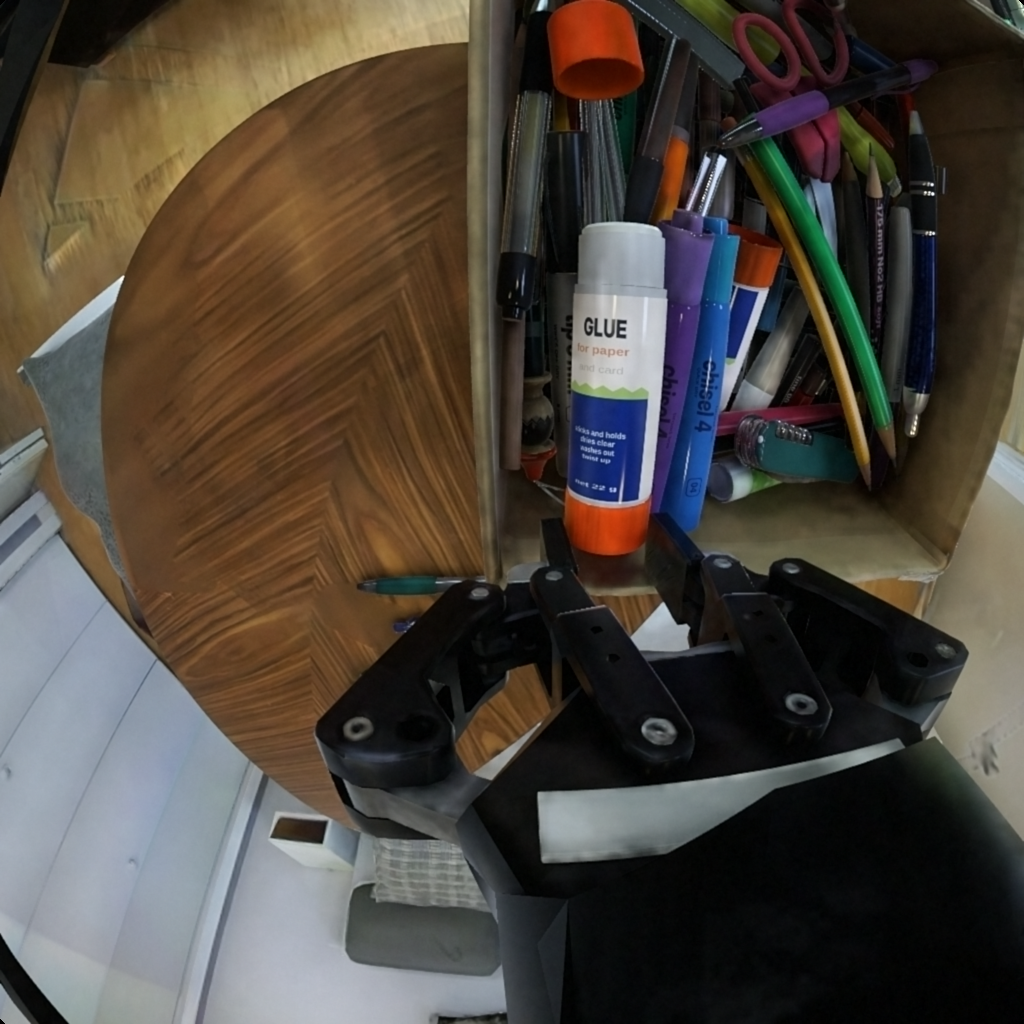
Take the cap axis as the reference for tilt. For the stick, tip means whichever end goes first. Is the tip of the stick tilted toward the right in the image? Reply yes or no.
yes

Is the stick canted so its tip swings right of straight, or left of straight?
Right

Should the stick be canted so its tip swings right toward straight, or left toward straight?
Left

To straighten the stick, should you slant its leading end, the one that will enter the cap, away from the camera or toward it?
away
